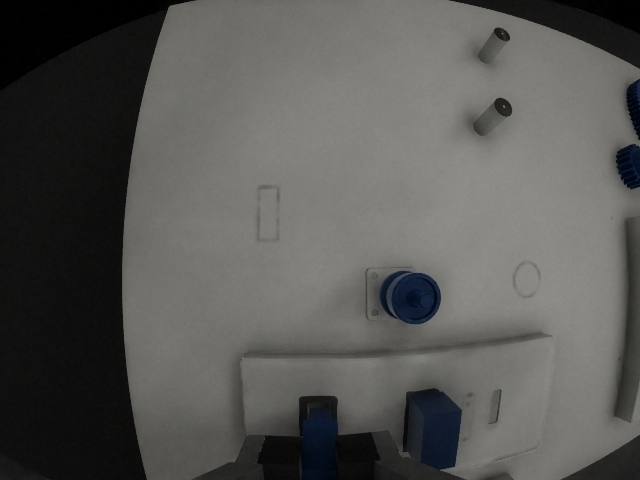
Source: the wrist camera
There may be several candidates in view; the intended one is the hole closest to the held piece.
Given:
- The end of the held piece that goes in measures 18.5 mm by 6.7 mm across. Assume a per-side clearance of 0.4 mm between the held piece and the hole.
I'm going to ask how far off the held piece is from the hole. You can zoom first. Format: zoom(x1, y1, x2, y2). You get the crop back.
zoom(240, 340, 380, 480)
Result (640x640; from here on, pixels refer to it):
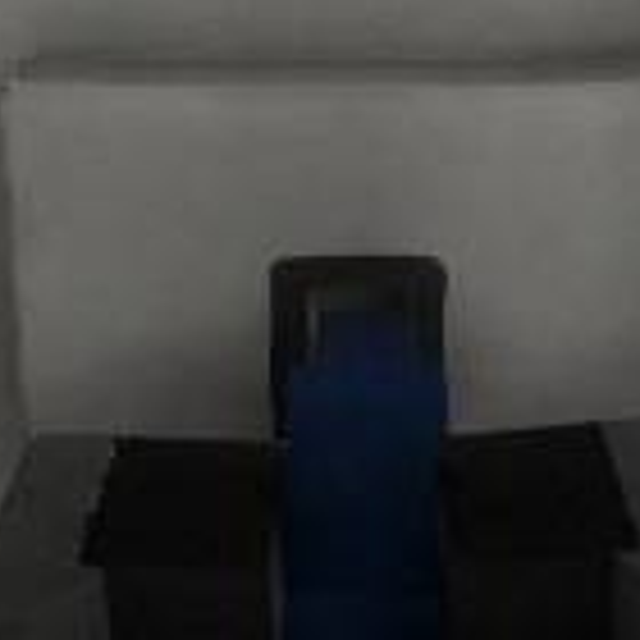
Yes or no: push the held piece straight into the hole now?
No. Swing the held piece's back end 5° toward the viewer, pivoting on its leading end. Then push it straight in.
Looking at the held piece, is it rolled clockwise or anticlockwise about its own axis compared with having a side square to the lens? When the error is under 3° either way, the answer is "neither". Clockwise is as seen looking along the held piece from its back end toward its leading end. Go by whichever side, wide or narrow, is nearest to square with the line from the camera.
neither
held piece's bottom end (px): (364, 419)
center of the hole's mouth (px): (358, 404)
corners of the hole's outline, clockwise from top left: (304, 287), (410, 287), (410, 511), (309, 512)
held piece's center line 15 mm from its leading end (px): (364, 543)
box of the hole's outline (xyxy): [304, 287, 410, 512]
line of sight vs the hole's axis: 28°
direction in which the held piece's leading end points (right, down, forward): [0.00, 0.02, 1.00]
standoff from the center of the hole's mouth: 3 mm
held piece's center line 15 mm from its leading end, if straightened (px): (364, 527)
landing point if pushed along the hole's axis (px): (364, 400)
